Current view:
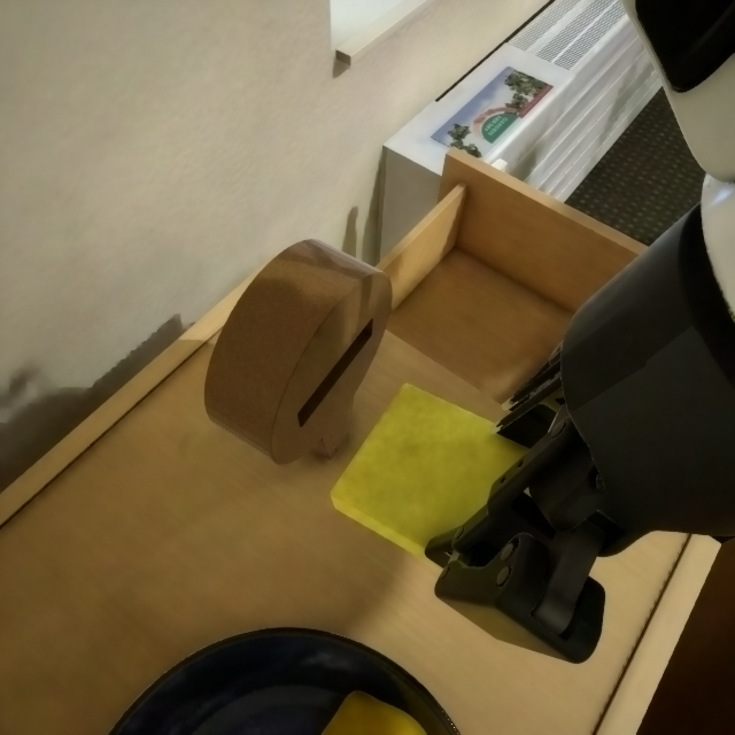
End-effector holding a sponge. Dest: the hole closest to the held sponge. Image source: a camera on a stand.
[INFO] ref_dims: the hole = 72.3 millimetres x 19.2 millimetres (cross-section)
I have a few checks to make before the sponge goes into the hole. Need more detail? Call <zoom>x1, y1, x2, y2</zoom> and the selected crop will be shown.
<zoom>90, 250, 500, 660</zoom>
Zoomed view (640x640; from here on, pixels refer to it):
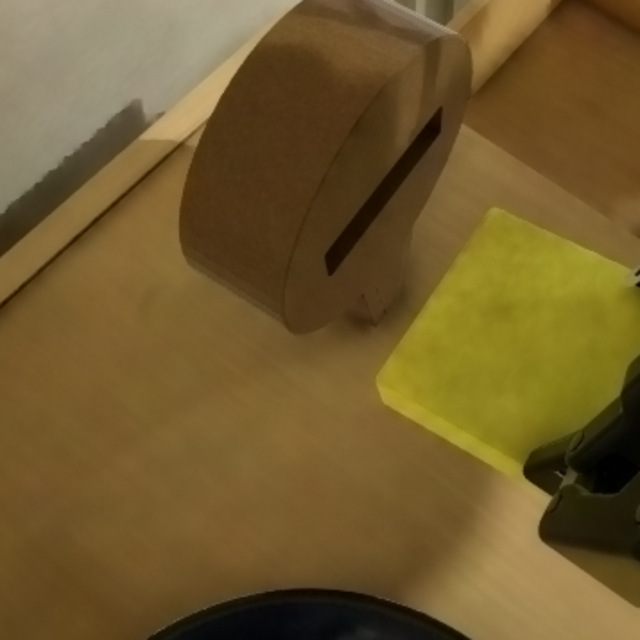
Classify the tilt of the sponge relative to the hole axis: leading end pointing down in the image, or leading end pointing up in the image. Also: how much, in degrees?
Down, 4°
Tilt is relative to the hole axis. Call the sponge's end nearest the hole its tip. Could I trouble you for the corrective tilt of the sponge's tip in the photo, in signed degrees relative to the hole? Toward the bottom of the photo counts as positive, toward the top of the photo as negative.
-4°
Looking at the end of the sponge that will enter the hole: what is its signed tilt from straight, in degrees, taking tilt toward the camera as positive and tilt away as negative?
-6°
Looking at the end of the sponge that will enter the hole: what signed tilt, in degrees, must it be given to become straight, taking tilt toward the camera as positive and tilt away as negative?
6°
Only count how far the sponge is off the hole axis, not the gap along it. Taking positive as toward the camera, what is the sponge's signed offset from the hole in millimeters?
+17.2 mm
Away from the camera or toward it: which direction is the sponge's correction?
Away from the camera.
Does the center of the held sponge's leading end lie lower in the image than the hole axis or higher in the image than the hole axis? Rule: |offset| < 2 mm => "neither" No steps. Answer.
Lower
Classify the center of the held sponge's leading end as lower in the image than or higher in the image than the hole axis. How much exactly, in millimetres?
Lower, 23.4 mm
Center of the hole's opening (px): (386, 189)
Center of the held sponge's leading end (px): (437, 299)
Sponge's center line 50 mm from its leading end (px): (578, 372)
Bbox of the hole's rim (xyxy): [324, 102, 442, 279]
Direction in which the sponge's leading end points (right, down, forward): [-0.85, -0.39, 0.35]
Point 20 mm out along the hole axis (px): (435, 216)
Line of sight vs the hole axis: 73°
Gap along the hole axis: 38.3 mm
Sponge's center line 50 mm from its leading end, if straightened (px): (575, 382)
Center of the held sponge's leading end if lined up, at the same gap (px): (480, 242)
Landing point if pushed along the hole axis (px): (338, 241)
